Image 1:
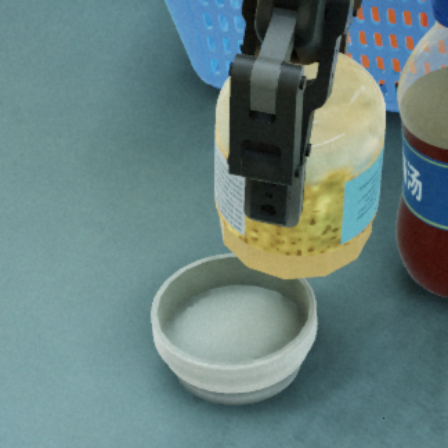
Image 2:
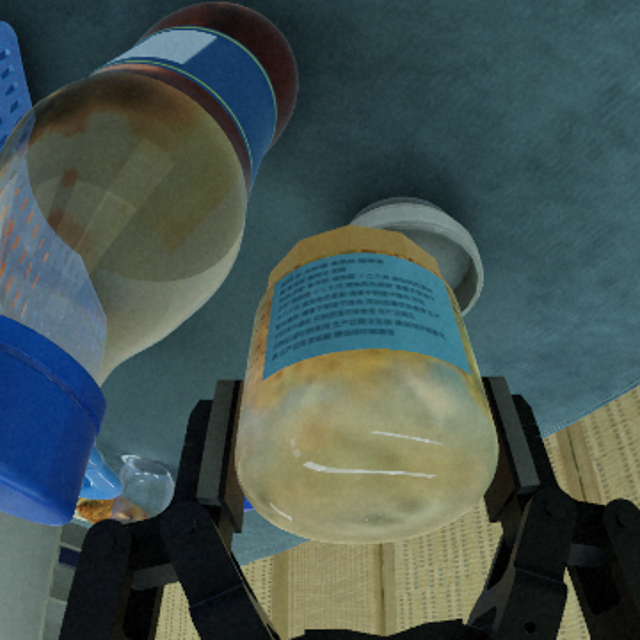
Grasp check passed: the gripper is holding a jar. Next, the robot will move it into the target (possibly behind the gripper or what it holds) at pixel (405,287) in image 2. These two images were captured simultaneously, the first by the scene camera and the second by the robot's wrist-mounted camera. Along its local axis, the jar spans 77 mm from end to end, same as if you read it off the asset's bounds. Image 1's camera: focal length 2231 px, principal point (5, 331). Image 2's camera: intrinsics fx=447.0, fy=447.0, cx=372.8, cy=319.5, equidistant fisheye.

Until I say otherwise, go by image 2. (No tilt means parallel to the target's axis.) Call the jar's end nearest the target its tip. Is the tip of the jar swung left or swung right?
It's swung left.
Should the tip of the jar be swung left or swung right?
It should be swung right.
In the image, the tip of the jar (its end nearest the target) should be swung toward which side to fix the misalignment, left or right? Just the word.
right
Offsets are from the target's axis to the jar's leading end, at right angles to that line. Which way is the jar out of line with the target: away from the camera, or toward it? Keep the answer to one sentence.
It is out of line toward the camera.
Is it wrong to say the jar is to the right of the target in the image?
Yes
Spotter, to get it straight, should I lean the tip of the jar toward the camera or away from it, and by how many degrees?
Toward the camera, 5°
